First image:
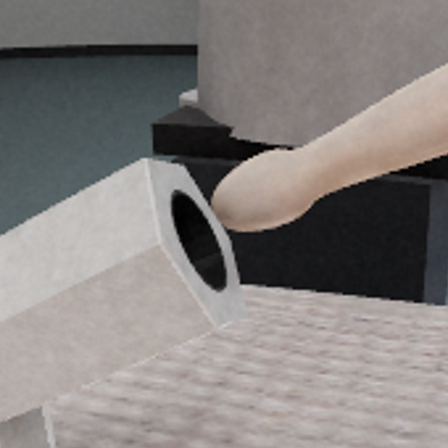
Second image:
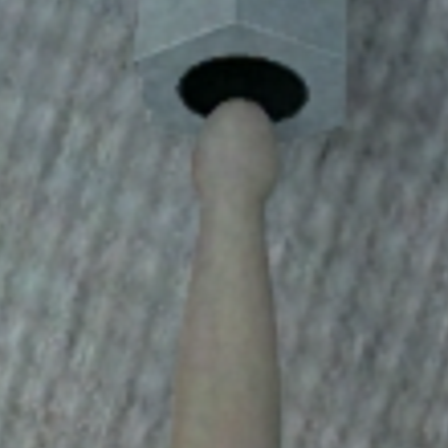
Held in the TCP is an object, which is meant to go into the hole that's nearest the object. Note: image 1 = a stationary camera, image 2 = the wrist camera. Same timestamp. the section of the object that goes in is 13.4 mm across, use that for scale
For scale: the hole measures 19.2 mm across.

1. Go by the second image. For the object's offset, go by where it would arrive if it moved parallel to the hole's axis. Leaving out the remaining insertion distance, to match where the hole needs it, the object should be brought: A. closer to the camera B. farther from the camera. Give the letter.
B

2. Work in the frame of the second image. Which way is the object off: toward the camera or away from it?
Toward the camera, 3 mm.
